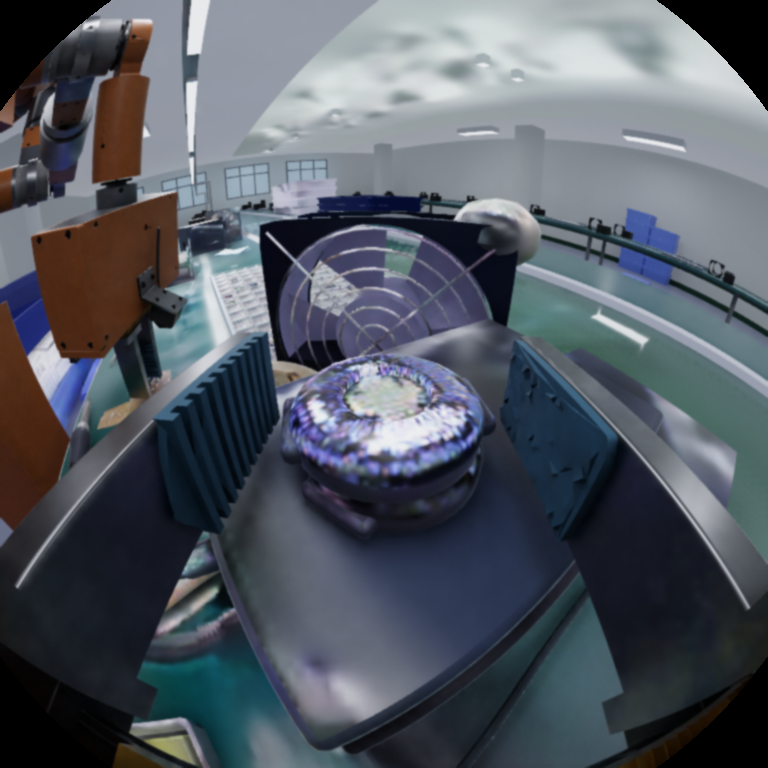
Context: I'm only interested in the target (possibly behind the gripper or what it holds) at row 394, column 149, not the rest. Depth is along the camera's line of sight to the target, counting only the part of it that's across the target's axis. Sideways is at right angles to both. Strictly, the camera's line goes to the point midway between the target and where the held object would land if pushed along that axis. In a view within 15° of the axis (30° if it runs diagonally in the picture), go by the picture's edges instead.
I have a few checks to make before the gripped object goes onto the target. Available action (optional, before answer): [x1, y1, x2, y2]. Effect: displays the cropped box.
[90, 340, 190, 440]
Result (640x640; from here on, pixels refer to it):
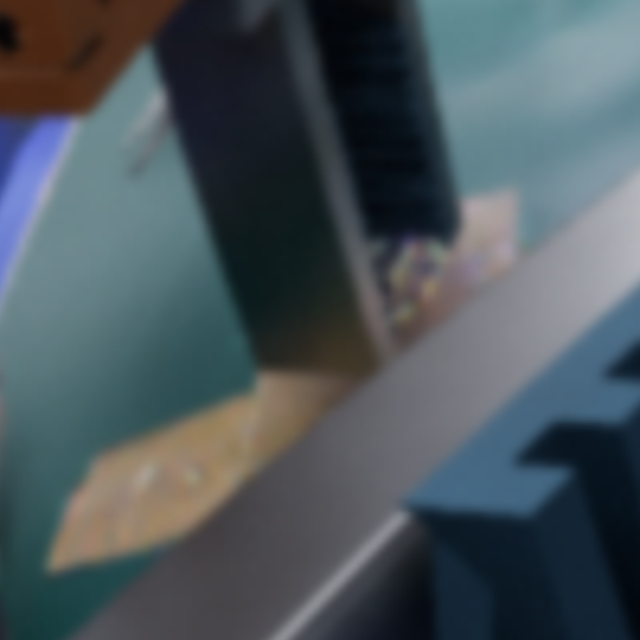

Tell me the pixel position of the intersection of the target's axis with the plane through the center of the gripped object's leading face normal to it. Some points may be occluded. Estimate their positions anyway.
[358, 295]

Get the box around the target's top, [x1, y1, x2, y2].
[234, 234, 520, 477]

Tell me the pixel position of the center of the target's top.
[381, 349]

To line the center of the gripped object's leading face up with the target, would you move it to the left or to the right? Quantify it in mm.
Left, 1 mm

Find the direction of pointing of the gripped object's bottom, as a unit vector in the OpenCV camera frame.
[-0.07, 0.79, 0.61]

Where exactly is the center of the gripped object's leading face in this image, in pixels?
[360, 287]

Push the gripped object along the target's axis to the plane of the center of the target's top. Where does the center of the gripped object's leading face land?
[383, 341]

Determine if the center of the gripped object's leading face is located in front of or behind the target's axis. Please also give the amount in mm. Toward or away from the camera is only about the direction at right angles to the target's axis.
Can't tell exactly from this view: somewhere between 6 mm in front and 4 mm behind. I'd look again from closer, or from another side.

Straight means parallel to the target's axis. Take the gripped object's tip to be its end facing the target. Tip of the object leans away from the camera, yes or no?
Yes

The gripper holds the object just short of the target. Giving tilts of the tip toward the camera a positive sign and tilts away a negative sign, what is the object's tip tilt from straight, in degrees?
-5°

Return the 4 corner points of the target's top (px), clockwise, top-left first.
[267, 320], [520, 234], [514, 381], [234, 477]

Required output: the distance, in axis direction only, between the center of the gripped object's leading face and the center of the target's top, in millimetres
10 mm
